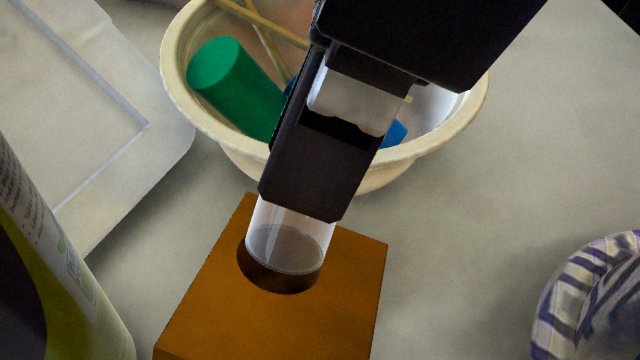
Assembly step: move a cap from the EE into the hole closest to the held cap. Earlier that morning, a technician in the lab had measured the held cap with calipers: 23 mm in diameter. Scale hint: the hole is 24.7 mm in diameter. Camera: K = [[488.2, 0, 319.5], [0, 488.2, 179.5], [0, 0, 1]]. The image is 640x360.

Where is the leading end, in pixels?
(284, 247)

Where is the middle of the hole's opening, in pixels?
(279, 258)

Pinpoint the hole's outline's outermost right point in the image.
(321, 272)

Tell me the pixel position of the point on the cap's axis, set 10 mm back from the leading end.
(294, 219)

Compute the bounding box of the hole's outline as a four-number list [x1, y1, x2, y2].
[236, 227, 321, 294]

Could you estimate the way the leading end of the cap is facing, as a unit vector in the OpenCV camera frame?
[-0.29, 0.85, 0.43]

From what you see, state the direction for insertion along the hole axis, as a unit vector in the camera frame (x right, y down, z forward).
[-0.28, 0.75, 0.60]

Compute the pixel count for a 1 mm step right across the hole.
3.5

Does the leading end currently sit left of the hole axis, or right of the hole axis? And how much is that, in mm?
Right, 0.3 mm

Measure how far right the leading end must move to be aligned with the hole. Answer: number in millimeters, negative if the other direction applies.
-0.3

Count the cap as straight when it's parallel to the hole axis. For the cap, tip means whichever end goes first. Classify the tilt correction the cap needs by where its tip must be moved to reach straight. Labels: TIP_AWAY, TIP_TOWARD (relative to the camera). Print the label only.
TIP_AWAY

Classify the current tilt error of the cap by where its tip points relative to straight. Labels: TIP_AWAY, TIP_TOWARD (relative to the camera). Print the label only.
TIP_TOWARD

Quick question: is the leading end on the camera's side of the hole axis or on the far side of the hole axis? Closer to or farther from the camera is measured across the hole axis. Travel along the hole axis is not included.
Far side

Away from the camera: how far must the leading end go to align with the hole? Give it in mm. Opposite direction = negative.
-2.4
